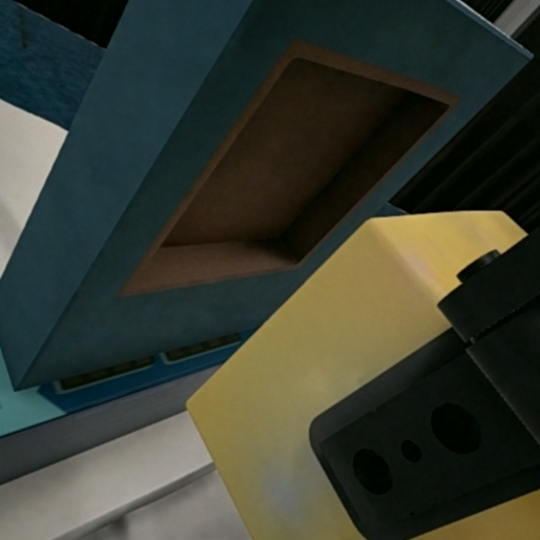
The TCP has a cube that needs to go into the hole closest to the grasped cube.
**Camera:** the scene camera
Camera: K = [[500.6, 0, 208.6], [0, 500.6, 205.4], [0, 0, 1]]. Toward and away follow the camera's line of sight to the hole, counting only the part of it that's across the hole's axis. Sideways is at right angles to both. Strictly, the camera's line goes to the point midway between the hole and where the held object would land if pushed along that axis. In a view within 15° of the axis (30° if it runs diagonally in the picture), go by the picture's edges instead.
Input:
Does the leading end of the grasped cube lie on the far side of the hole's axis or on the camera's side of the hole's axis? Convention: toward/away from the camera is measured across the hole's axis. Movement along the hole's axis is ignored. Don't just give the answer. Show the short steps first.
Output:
Leading end at (348, 300), hole at (297, 193)
Gap along the axis ≈ 31.4 mm
Pushed straight in, it lands at (282, 211)
Its miss has a component of 5.5 px away from the camera
Scale that way ≈ 1.44 px/mm
Offset = 5.5 / 1.44 = 3.8 mm
Answer: Far side
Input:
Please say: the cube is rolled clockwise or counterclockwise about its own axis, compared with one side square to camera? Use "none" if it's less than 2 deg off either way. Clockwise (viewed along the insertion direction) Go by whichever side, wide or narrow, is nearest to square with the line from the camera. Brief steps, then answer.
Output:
Across its leading end, its midline runs from (271, 369) to (450, 209)
Square to the camera, that would run from (239, 376) to (463, 221)
So it's rolled about 31° counterclockwise
Answer: Counterclockwise
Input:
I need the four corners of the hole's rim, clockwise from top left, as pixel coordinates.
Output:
(296, 52), (452, 104), (297, 264), (128, 289)
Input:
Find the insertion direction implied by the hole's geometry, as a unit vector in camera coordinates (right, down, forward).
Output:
[-0.47, -0.73, 0.49]
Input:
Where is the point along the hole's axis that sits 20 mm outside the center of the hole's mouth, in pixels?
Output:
(340, 248)
